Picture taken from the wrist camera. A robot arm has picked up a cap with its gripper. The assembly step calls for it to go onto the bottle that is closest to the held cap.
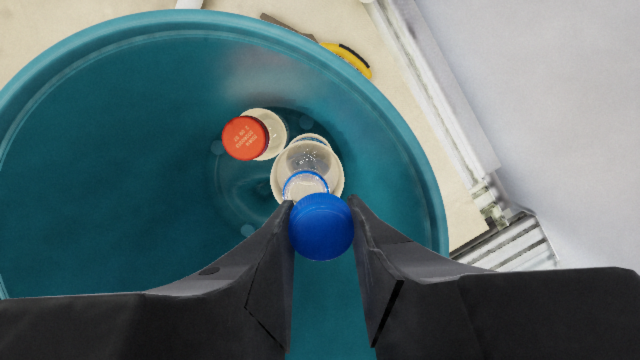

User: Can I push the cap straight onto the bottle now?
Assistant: No. Tilt the cap's tail end 8° closer to the camera, pivoting on its leading end. Move the cap 8.5 mm left. Then guide it straight on.
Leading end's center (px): (320, 221)
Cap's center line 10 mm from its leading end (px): (321, 231)
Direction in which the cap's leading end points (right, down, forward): [-0.02, -0.34, 0.94]
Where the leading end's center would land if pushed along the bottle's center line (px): (319, 200)
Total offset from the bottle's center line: 8.6 mm
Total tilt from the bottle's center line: 8°
